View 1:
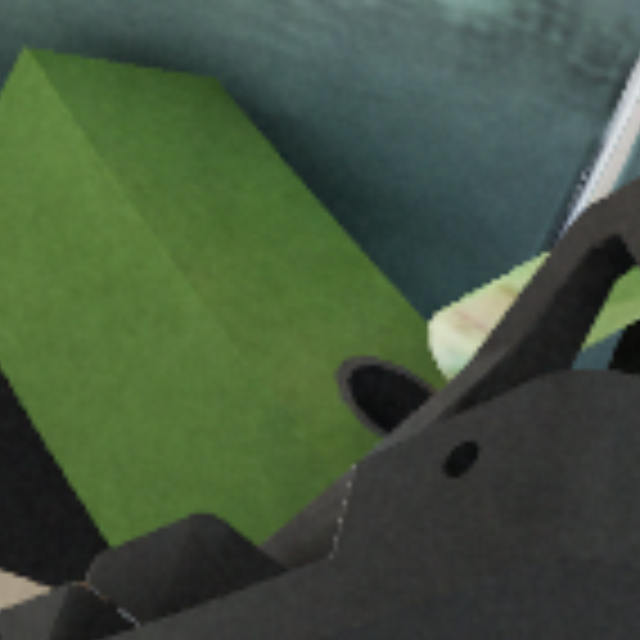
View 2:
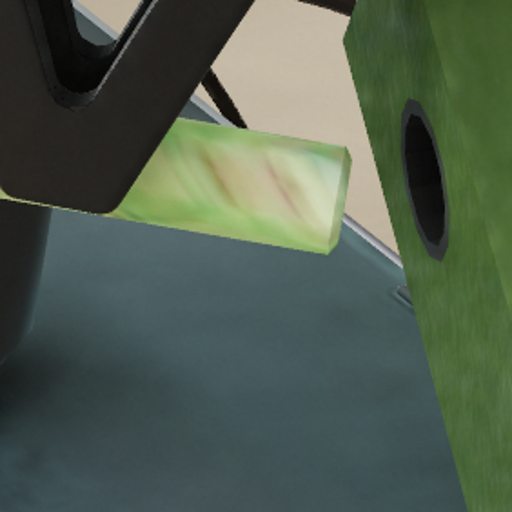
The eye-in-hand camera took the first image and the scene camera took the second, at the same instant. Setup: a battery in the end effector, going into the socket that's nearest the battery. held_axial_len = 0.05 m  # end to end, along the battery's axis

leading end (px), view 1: [455, 358]
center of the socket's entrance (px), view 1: [400, 405]
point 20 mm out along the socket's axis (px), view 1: [471, 302]
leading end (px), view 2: [344, 201]
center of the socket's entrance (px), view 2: [424, 179]
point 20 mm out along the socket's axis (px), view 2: [271, 206]
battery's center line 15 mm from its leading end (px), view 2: [227, 181]
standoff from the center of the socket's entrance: 10 mm
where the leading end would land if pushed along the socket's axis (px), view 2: [417, 189]
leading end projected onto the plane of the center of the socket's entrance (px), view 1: [423, 405]

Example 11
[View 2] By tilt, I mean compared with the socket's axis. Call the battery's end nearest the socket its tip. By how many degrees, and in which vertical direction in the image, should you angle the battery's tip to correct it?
20° up

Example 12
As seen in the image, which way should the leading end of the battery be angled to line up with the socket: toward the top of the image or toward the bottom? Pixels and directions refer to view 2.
top

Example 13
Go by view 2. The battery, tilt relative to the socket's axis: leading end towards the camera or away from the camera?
towards

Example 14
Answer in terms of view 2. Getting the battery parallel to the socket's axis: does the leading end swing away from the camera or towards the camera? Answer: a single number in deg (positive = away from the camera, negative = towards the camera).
14

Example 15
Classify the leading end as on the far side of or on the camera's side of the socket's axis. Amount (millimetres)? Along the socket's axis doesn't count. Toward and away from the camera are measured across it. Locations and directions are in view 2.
4 mm to the far side

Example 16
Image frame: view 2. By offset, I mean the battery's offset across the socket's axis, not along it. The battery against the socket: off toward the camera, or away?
away

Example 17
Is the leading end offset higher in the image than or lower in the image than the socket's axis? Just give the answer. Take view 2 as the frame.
lower

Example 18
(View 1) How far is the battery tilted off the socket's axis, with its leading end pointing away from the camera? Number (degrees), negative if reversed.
6

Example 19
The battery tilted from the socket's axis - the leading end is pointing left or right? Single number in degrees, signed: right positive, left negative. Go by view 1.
-24

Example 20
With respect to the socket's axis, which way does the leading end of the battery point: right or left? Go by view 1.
left

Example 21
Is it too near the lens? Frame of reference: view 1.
No
